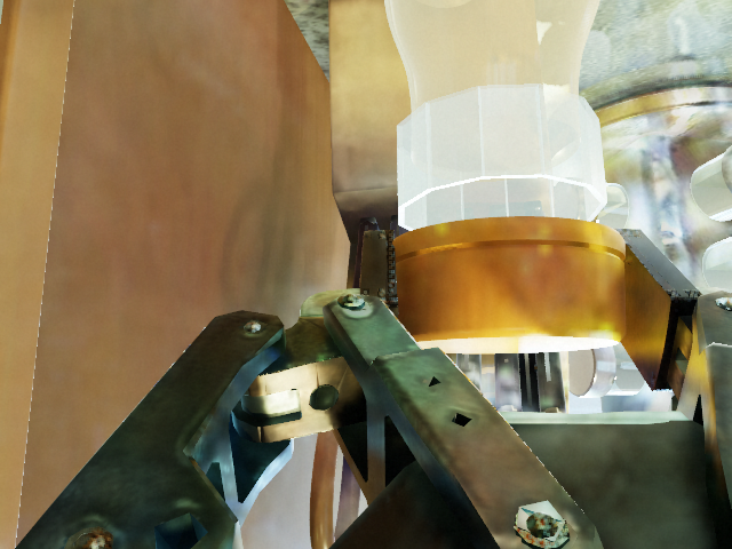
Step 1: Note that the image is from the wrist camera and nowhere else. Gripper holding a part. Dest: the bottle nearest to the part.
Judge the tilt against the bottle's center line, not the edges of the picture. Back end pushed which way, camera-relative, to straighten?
Toward the camera.

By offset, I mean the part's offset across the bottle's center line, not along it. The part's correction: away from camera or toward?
Toward the camera.

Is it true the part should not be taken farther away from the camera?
Yes

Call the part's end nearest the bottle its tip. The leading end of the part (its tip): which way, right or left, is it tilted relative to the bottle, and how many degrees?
Right, 2°

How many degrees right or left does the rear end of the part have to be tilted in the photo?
2° right.
